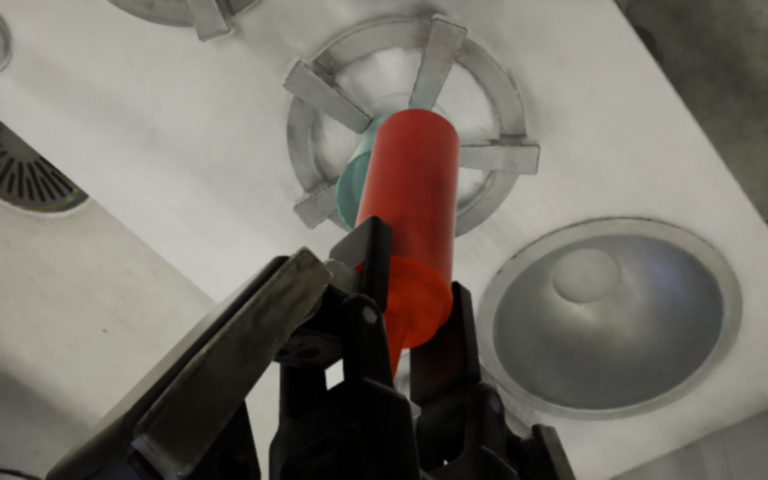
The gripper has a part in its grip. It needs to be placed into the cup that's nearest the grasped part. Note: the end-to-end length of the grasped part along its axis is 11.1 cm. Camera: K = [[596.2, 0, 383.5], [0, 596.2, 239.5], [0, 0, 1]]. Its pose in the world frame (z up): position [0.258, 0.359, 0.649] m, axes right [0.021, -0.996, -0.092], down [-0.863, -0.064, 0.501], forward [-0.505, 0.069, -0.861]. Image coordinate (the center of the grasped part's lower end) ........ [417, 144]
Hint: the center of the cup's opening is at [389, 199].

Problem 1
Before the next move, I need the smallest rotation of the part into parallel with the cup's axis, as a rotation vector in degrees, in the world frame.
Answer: [2, 13, 0]
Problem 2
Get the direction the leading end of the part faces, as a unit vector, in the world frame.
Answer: [0.23, -0.03, -0.97]
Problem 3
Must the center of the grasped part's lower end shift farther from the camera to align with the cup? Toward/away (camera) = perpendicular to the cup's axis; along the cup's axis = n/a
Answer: Yes
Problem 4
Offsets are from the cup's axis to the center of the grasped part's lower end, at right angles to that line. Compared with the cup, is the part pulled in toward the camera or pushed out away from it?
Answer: Pulled in
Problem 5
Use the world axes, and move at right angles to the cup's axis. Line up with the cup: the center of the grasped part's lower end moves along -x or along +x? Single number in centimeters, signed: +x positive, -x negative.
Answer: -3.0
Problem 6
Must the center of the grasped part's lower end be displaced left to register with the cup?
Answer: Yes
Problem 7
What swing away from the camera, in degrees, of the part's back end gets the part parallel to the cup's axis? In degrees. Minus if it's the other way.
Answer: -13
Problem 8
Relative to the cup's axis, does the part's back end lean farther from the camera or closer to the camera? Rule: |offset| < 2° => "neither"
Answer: Farther
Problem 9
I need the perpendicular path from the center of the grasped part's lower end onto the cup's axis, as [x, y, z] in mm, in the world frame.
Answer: [-30.3, 11.4, 0.0]
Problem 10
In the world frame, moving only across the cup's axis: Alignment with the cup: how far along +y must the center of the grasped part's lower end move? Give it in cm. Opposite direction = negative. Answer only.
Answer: +1.1
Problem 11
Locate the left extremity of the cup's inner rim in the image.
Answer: [337, 191]
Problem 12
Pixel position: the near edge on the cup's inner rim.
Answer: [396, 150]
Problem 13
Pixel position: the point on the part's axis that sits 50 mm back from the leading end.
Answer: [405, 227]
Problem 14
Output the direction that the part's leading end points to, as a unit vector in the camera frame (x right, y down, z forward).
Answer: [0.12, -0.68, 0.72]
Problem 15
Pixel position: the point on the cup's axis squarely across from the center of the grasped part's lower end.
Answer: [387, 209]
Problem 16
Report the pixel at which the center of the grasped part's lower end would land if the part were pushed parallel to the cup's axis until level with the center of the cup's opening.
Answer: [418, 136]
